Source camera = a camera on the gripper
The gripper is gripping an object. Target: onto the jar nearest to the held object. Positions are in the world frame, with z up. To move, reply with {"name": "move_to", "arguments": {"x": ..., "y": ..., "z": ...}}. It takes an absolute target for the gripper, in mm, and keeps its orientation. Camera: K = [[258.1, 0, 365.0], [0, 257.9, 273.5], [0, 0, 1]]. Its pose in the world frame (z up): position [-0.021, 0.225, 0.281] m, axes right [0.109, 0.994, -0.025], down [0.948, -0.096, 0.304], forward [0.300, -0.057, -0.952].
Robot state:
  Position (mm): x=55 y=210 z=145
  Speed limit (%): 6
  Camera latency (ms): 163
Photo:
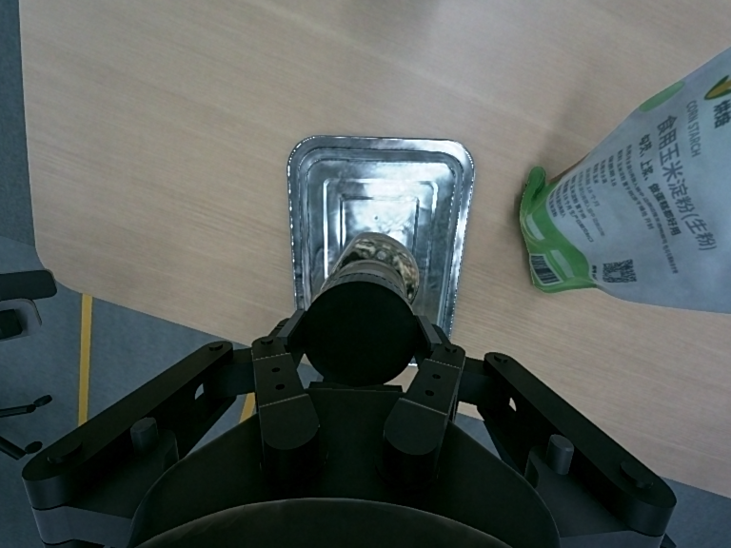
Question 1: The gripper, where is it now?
x=55 y=210 z=145
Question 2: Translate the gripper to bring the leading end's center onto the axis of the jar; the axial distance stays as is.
{"name": "move_to", "arguments": {"x": 59, "y": 213, "z": 145}}
